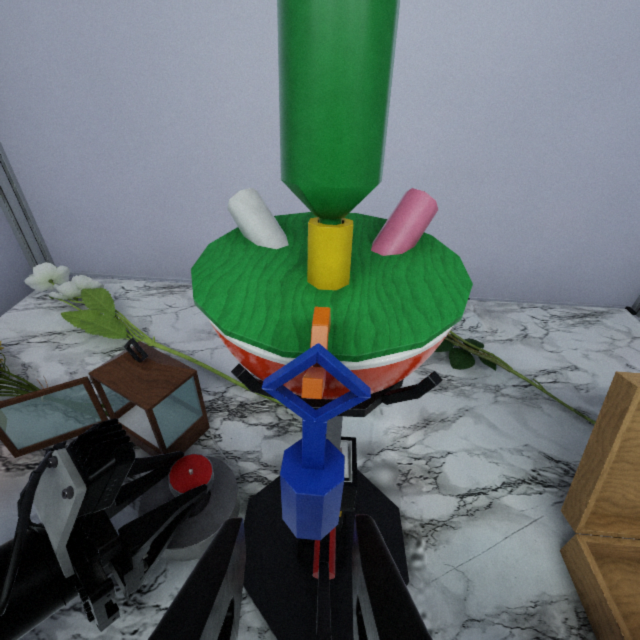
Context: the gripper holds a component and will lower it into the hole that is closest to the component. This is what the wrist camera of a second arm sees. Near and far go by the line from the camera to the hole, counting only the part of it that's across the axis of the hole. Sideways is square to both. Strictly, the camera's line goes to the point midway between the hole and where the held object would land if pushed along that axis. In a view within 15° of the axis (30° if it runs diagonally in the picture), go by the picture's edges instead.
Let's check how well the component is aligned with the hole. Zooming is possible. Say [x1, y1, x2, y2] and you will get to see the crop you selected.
[140, 440, 260, 560]
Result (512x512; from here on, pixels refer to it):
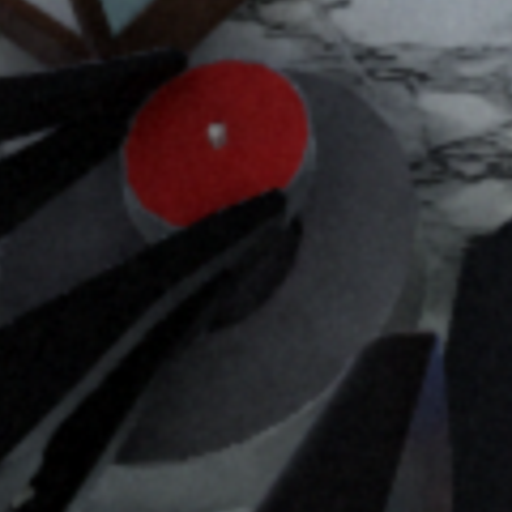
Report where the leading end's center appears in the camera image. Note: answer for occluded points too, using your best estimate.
(222, 172)
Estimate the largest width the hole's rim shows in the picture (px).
205 px
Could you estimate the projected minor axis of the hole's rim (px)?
154 px
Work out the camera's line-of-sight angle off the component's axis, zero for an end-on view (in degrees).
27°
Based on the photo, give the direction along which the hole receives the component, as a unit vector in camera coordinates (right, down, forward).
[-0.03, 0.81, 0.59]
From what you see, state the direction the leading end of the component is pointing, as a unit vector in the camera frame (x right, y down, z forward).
[-0.16, 0.76, 0.63]
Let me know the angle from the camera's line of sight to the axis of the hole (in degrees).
32°
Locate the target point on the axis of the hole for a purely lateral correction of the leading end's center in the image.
(192, 191)
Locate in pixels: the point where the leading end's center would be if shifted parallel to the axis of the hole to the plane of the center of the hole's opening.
(239, 226)
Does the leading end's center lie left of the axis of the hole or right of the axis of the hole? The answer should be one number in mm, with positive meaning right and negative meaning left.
6.6
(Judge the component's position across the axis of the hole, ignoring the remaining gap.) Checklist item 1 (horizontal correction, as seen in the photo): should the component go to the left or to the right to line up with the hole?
Left
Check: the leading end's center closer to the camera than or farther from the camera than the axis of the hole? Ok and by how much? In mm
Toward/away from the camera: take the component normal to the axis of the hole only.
Farther, 1.1 mm
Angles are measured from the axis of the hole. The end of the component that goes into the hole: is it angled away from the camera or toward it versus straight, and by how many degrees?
Away from the camera, 7°
